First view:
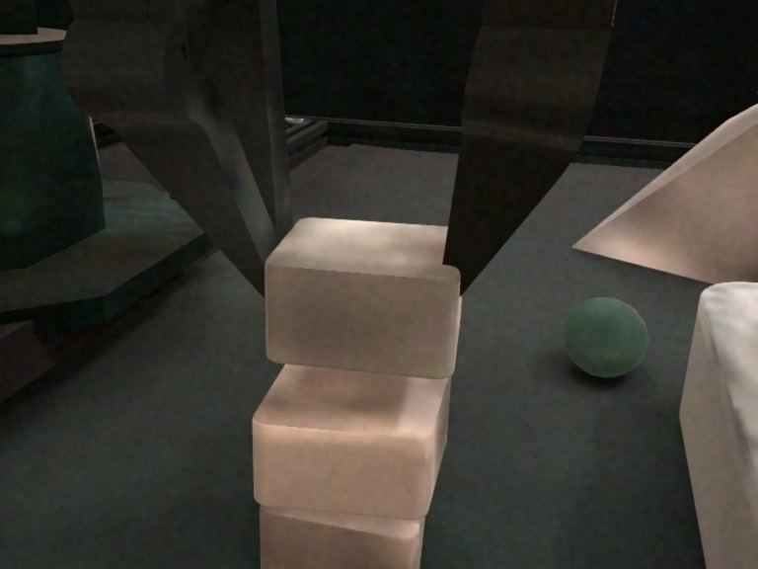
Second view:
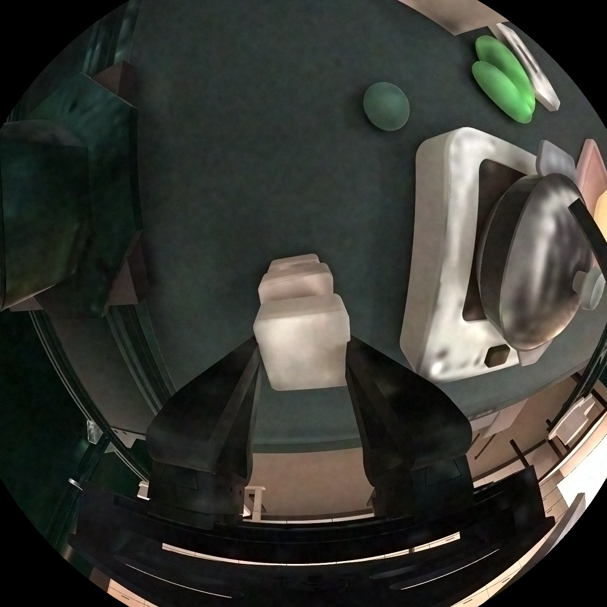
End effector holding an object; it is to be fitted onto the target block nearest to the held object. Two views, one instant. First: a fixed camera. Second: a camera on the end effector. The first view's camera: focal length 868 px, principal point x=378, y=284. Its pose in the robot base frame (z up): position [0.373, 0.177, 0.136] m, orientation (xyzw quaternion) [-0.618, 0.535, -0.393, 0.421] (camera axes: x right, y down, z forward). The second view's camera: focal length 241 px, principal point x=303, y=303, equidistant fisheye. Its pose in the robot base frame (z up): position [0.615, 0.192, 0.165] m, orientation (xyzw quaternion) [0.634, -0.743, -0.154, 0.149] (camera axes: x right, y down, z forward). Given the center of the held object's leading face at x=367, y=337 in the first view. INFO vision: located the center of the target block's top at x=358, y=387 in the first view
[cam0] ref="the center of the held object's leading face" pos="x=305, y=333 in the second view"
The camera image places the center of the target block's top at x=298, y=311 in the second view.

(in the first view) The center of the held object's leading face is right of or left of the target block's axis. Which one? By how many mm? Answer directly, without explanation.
1.6 mm right

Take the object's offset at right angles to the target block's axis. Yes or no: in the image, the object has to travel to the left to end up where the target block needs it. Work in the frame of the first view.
Yes

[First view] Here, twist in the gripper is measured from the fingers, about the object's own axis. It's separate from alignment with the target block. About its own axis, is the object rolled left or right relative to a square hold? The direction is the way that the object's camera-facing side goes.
right

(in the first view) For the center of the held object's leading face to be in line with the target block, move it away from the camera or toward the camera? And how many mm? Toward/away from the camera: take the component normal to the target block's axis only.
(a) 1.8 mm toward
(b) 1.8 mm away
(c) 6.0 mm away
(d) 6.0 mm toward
c

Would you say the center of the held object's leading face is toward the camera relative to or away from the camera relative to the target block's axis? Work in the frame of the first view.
toward

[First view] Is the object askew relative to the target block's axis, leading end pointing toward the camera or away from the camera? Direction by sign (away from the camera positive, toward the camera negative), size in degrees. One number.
-2

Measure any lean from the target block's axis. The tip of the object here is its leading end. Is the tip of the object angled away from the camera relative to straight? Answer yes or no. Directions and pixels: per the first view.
no

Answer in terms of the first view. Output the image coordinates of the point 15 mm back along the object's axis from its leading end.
x=369, y=273

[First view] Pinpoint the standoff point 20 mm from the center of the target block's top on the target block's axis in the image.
x=361, y=307

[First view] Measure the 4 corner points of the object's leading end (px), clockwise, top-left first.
x=299, y=301, x=461, y=313, x=453, y=382, x=255, y=366

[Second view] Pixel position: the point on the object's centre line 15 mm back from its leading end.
x=305, y=349

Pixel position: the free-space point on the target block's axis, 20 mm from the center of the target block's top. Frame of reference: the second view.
x=299, y=329

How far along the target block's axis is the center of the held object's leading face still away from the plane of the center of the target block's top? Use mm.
15.2 mm

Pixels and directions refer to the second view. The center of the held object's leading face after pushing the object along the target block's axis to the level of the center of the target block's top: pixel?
x=304, y=319

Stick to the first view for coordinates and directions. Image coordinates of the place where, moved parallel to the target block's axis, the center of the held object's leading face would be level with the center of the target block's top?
x=365, y=399

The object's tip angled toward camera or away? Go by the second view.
away

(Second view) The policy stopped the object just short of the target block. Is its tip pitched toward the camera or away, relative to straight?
Its tip is pitched away from the camera.

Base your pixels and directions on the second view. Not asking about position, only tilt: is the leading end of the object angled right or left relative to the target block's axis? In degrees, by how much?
1 degree right
